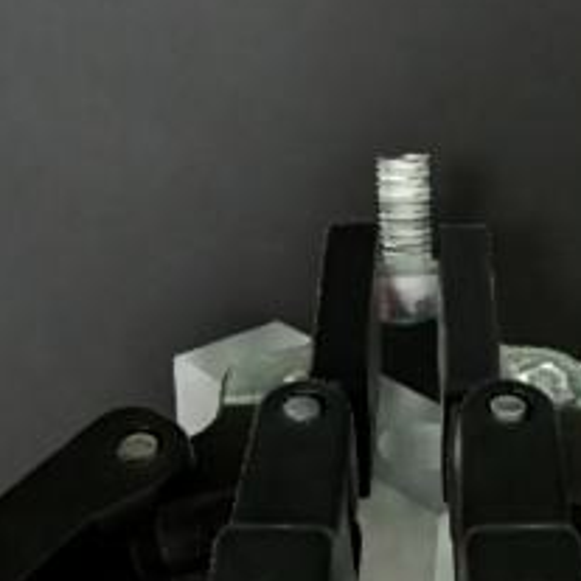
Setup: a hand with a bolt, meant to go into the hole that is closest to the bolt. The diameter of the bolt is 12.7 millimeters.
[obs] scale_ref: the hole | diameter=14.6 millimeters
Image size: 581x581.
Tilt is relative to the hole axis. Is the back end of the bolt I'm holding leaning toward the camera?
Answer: No.
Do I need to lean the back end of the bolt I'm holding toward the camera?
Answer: Yes.
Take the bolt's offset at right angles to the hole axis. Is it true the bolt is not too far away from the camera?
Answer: No
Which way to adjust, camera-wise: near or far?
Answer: Near.
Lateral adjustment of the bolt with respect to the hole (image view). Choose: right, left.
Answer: Right
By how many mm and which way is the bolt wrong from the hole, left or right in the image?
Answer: 3.3 mm left
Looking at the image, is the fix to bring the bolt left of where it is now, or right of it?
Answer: The fix is to bring it right.
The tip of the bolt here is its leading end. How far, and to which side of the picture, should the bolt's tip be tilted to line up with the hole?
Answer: 4° to the left
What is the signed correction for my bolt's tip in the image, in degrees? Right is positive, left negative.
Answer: -4°
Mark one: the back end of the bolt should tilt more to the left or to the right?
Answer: right
